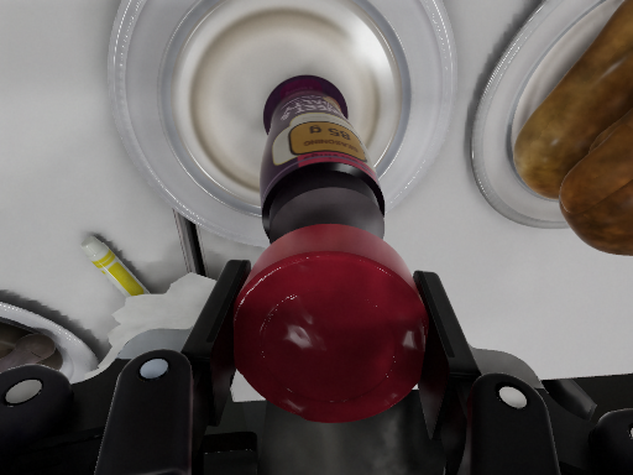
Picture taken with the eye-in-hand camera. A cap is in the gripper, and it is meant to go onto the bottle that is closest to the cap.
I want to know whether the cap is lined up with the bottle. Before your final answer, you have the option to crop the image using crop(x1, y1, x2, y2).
crop(200, 150, 490, 440)
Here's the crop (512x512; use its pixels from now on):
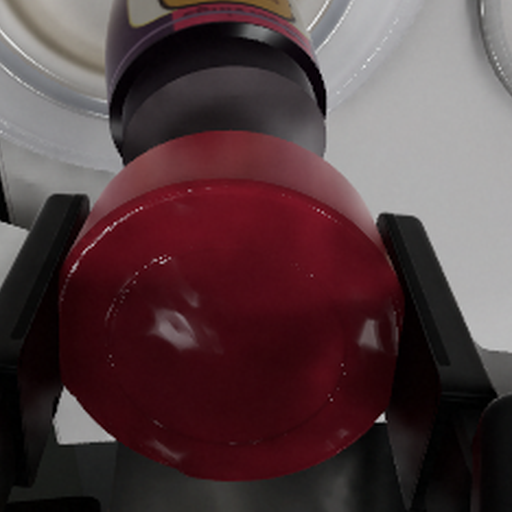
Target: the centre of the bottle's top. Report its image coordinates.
(225, 153)
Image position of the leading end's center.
(229, 271)
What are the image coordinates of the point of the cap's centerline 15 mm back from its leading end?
(226, 324)
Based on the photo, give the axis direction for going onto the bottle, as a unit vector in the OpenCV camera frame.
[-0.09, -0.65, 0.76]
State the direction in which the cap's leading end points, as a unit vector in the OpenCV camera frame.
[0.06, -0.35, 0.94]
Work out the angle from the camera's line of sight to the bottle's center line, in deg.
41
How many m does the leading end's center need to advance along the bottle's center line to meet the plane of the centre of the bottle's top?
0.0323 m
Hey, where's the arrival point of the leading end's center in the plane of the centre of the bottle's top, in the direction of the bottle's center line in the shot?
(210, 147)
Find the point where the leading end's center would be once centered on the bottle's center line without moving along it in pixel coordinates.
(247, 277)
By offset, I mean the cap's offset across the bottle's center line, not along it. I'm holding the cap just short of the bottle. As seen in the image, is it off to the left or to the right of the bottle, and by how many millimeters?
To the left, 2.8 mm
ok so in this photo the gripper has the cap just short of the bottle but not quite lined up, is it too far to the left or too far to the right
too far to the left
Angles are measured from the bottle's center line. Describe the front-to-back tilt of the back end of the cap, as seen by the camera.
Leaning toward the camera
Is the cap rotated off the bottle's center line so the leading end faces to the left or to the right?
right
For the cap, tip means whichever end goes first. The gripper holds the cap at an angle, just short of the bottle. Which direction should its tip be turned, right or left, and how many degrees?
Left, 6 degrees
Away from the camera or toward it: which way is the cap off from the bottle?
toward
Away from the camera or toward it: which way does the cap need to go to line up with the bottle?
away
